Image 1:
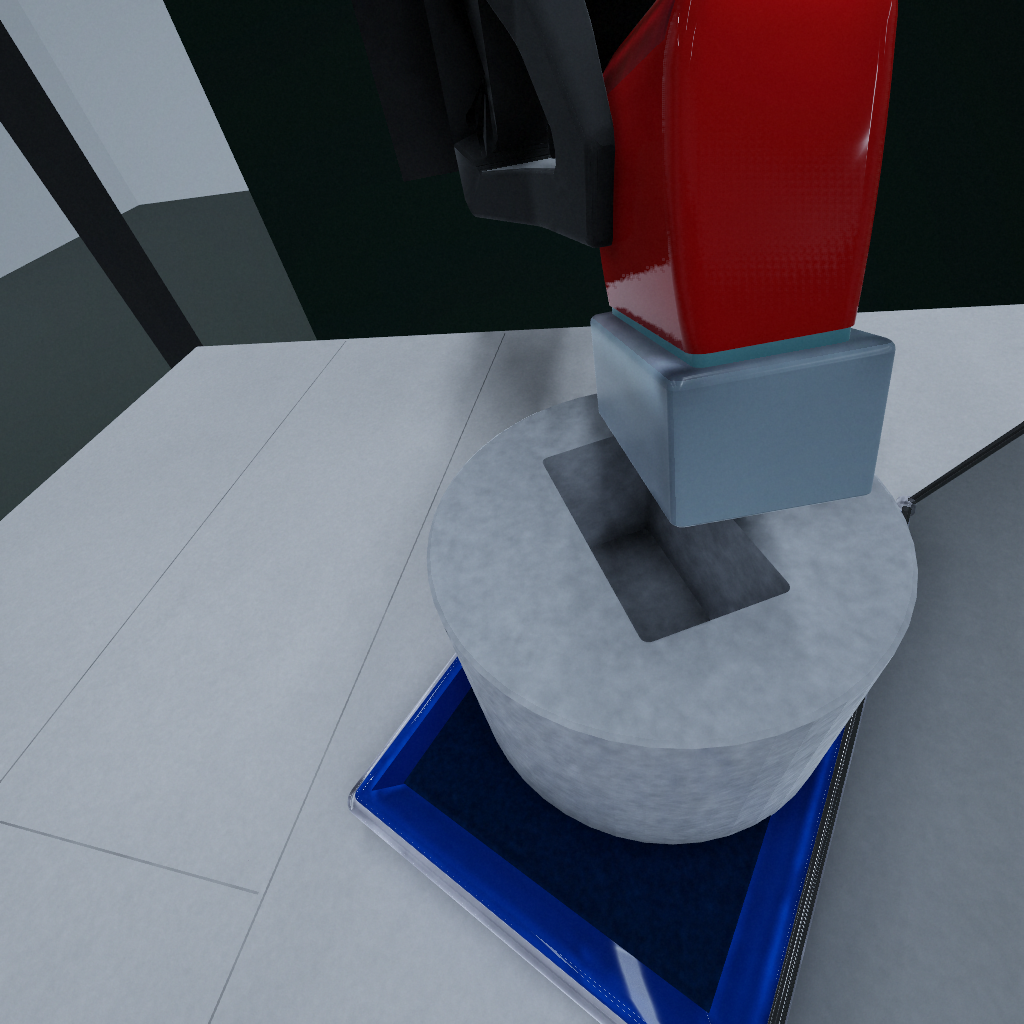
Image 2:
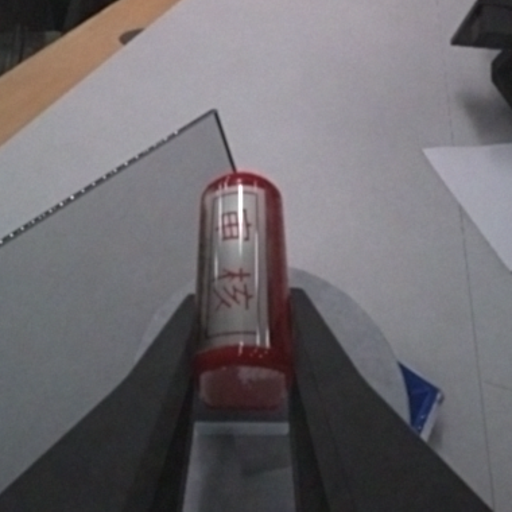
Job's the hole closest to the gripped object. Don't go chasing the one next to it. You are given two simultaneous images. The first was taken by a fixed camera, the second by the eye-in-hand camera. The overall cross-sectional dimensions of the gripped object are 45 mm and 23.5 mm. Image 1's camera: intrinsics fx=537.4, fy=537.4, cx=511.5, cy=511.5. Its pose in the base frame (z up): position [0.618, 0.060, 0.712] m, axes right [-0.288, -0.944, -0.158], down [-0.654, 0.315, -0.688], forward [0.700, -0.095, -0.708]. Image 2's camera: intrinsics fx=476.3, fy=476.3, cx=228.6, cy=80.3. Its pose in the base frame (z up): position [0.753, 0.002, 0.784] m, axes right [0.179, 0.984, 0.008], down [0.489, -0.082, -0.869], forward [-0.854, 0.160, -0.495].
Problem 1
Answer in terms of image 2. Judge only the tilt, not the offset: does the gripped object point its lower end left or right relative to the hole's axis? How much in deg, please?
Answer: 0.7 degrees left
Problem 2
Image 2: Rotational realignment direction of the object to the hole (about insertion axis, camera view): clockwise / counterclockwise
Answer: counterclockwise
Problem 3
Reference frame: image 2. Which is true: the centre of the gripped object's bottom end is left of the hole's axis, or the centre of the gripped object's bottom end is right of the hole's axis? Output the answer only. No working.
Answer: left
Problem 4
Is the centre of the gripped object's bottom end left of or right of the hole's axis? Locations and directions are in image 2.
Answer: left
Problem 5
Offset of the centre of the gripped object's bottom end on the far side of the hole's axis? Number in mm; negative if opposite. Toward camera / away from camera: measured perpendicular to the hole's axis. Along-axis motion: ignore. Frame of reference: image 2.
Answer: 1
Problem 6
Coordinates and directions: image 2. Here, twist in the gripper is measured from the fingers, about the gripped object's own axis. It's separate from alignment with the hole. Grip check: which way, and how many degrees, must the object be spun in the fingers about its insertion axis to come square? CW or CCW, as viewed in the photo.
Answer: CW 2.6°
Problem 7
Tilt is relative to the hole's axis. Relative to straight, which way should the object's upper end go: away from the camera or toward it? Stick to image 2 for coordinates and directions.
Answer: Its upper end should go away from the camera.
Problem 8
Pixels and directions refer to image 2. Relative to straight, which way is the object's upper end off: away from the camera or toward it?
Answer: Its upper end is off toward the camera.
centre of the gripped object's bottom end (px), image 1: (702, 443)
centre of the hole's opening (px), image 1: (647, 514)
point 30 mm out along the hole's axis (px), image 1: (652, 364)
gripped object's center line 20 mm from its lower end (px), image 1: (703, 306)
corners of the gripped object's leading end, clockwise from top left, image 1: (597, 411), (720, 389), (876, 495), (674, 530)
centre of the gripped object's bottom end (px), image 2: (240, 335)
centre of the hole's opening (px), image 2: (265, 374)
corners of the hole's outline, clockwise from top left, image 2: (212, 310), (284, 299), (334, 456), (240, 477)
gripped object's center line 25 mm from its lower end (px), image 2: (241, 303)
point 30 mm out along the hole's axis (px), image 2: (271, 309)
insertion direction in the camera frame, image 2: [-0.01, 0.87, 0.50]
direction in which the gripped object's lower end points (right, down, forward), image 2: [0.01, 0.69, 0.72]
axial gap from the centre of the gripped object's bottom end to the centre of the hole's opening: 16 mm
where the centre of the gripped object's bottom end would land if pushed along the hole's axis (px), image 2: (239, 367)
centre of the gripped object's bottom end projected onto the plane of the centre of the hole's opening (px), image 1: (694, 514)
